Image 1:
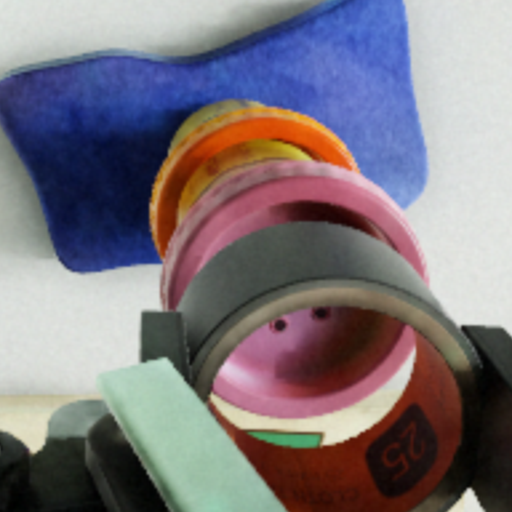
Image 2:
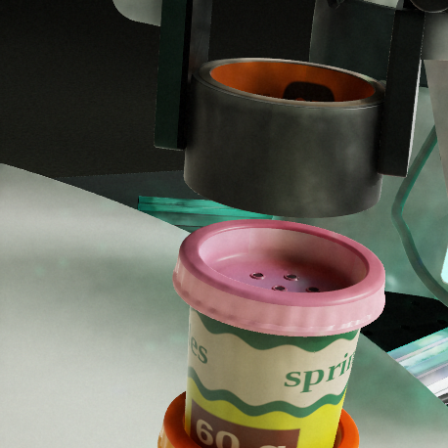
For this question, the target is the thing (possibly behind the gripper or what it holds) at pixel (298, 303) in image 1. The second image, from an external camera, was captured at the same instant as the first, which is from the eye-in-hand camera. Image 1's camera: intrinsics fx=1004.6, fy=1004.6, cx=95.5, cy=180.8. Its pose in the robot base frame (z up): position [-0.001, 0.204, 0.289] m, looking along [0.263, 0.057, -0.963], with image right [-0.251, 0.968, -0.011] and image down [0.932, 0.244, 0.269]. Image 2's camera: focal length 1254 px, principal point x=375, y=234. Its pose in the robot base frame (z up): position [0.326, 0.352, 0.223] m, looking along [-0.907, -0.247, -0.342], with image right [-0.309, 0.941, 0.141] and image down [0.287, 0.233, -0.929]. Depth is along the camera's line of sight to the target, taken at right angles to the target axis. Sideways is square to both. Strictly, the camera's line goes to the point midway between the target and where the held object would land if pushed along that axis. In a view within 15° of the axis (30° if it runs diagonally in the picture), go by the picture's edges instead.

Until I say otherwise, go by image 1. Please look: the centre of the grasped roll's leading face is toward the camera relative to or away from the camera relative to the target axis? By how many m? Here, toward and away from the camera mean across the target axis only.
0.0001 m away
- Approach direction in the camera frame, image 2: [-0.14, 0.93, 0.34]
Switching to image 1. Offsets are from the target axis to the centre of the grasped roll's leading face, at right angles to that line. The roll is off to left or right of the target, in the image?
Left
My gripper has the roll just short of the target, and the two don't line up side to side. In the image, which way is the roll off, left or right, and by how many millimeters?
Left, 2.3 mm
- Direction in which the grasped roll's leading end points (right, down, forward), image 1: [0.03, -0.26, 0.96]
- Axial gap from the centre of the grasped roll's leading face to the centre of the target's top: 0.0174 m
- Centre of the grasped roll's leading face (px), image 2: x=282, y=185
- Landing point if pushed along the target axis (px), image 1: x=287, y=308
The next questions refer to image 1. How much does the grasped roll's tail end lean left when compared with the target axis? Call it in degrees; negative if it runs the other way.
1
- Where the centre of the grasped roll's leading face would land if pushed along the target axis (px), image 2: x=274, y=254
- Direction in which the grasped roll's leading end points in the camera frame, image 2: [-0.12, 0.93, 0.34]
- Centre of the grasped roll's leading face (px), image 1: x=304, y=348
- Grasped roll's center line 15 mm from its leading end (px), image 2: x=288, y=124
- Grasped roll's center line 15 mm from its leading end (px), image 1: x=320, y=388
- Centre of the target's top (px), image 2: x=283, y=254
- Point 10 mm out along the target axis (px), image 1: x=308, y=325
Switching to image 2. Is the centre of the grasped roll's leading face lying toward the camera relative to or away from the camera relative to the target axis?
Toward
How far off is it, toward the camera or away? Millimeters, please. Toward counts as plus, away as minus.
+0.9 mm
